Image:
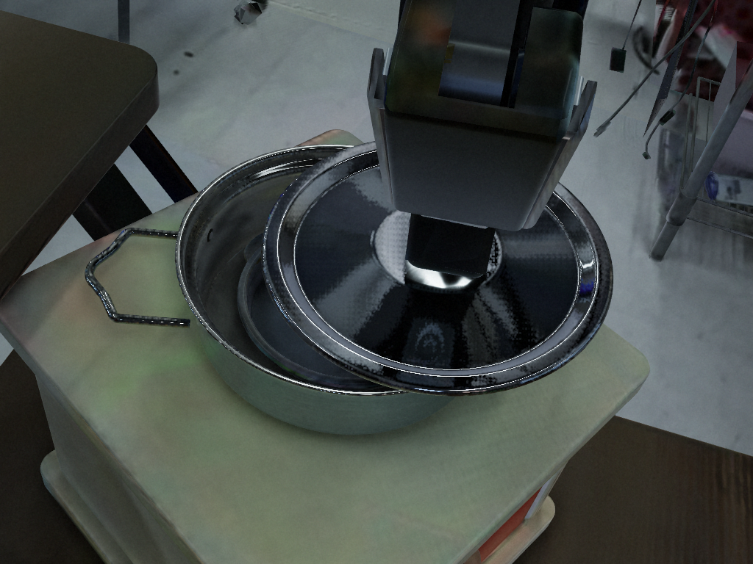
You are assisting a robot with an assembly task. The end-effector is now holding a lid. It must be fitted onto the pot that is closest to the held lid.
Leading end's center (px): (436, 254)
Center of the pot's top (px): (353, 252)
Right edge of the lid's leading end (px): (588, 279)
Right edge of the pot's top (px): (524, 289)
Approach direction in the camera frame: [-0.14, 0.68, 0.72]
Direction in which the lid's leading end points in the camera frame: [-0.06, 0.67, 0.74]
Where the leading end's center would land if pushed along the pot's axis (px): (433, 266)

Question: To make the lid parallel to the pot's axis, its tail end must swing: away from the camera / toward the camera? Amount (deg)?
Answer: 2.1 degrees away

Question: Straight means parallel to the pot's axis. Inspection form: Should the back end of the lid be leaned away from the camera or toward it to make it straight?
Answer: The back end should be leaned 2.1° away from the camera.

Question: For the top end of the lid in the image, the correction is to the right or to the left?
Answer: right

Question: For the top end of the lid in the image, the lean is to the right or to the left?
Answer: left
